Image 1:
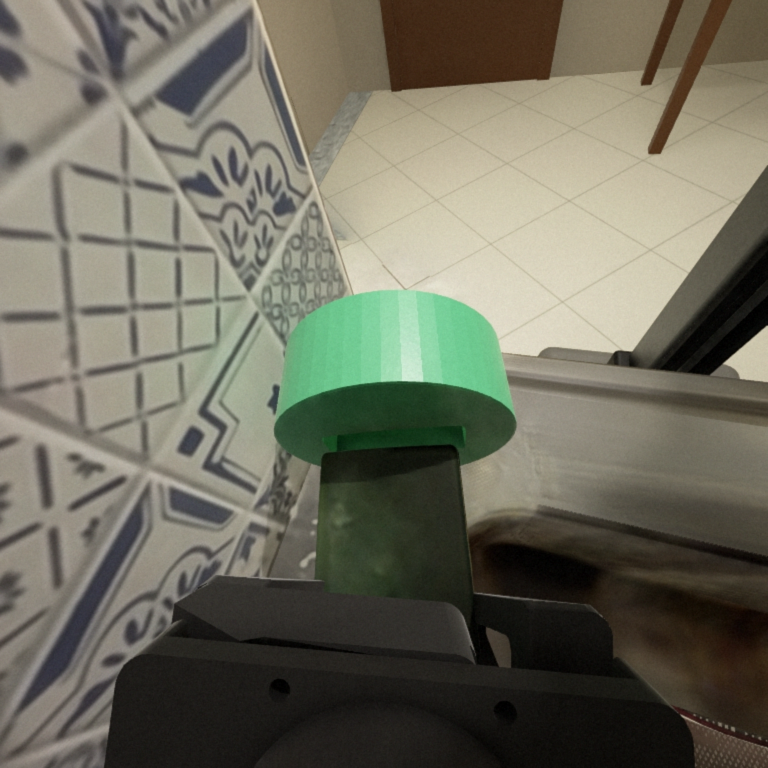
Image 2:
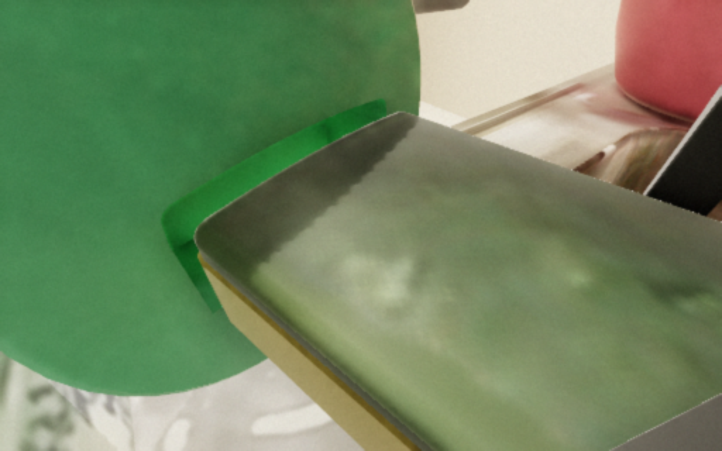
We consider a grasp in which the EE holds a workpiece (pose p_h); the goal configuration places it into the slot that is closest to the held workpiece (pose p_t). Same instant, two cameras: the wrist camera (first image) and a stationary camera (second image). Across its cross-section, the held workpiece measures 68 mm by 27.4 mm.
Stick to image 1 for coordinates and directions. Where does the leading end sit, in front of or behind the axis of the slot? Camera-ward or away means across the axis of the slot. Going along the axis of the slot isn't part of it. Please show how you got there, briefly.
Image 1: leading end at (390, 452), slot at (394, 441)
Image 2: leading end at (323, 190), slot at (312, 186)
Let g be the gap along the axis, d the offset away from image 1's camera, and s the offset to the right in image 1
s ≈ -2.5 mm
In image 1 it looks 5.2 mm out along the axis: 0.93 g + 0.36 d = 5.2
In image 2 it looks -0.2 mm across the axis (down is positive): 0.8 d - 0.6 s = -0.2
Solving: g = 6.4 mm, d = -2.1 mm
Final answer: in front

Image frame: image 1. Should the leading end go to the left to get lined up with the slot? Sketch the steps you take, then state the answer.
Leading end at (390, 452), slot at (394, 441)
Gap along the axis ≈ 6.4 mm
Pushed straight in, it lands at (389, 440)
Its miss has a component of 4.7 px to the left
Scale that way ≈ 1.91 px/mm
Offset = 4.7 / 1.91 = 2.5 mm
Final answer: no

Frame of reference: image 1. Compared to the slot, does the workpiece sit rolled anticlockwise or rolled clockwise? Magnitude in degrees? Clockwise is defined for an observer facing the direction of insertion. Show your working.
Across its leading end, its midline runs from (328, 456) to (455, 448)
Matched to the slot, that would run from (328, 456) to (455, 447)
So it's rolled about 1° clockwise
Final answer: 1 degree clockwise

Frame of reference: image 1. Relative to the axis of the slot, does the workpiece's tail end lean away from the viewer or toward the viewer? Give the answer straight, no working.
away
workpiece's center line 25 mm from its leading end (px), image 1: (391, 503)
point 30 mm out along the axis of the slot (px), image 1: (396, 500)
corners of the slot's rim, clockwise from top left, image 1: (317, 435), (466, 423), (465, 447), (336, 457)
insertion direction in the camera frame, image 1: [-0.02, -0.86, 0.51]
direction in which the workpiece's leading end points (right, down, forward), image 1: [-0.02, -0.90, 0.44]
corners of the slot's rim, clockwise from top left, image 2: (143, 206), (388, 88), (383, 178), (213, 314)
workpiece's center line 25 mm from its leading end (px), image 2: (406, 236)
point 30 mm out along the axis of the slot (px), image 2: (406, 230)
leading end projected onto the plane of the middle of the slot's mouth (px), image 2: (305, 182)

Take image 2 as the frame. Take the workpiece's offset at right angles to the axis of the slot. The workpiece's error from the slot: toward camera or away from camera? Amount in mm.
Toward camera, 3.2 mm.
